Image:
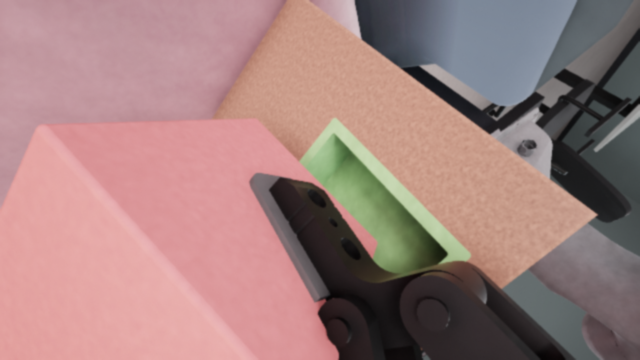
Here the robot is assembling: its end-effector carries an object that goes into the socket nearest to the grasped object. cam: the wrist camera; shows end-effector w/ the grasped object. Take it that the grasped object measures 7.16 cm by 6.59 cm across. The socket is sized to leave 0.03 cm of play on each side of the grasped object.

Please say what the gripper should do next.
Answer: Swing the object's tail end 21° toward the top of the picture and 14° further from the camera, pivoting on its leading end. Twist it 4° anticlockwise, as seen from its tail end. Shift the object 5.9 mm toward the bottom of the picture and 20.8 mm nearer to the camera. Then guide it straight in.

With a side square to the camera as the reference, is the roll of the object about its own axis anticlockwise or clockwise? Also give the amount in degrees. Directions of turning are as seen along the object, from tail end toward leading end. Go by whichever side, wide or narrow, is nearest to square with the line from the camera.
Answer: Anticlockwise, 8°

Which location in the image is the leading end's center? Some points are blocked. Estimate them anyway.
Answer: (261, 236)

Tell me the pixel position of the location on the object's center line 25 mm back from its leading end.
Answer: (226, 263)

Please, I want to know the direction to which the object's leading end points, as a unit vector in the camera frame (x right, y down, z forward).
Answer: [0.31, -0.20, 0.93]

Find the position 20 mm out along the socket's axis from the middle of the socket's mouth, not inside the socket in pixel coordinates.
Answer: (294, 249)

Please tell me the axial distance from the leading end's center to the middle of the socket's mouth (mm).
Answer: 16.1 mm

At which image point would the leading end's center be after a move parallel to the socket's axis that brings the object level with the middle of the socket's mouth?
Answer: (286, 235)
